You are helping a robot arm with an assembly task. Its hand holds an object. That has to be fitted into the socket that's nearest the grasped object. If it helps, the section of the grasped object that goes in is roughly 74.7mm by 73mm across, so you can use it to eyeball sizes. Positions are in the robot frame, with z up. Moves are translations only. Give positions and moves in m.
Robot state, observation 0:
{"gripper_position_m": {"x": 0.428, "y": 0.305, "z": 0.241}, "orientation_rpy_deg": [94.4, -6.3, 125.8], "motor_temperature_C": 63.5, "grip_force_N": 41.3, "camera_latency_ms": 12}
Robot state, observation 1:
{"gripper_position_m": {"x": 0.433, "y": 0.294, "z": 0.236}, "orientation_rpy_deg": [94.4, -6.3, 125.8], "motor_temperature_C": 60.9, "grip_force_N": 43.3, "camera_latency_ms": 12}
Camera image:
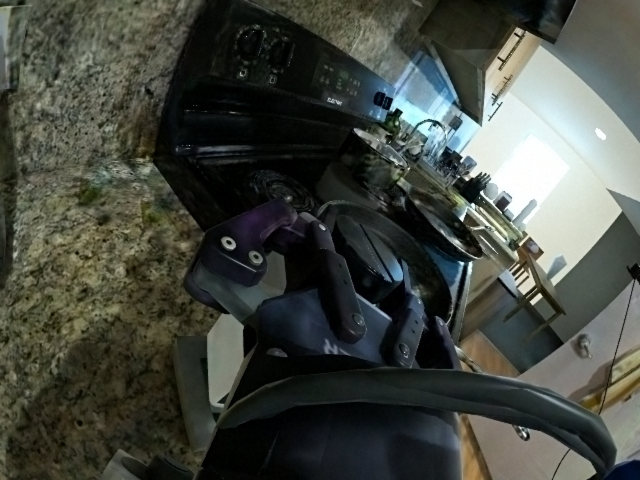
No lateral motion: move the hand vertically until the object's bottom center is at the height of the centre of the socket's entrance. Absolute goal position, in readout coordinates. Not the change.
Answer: {"x": 0.433, "y": 0.294, "z": 0.221}
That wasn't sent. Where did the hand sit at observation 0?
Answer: {"x": 0.428, "y": 0.305, "z": 0.241}
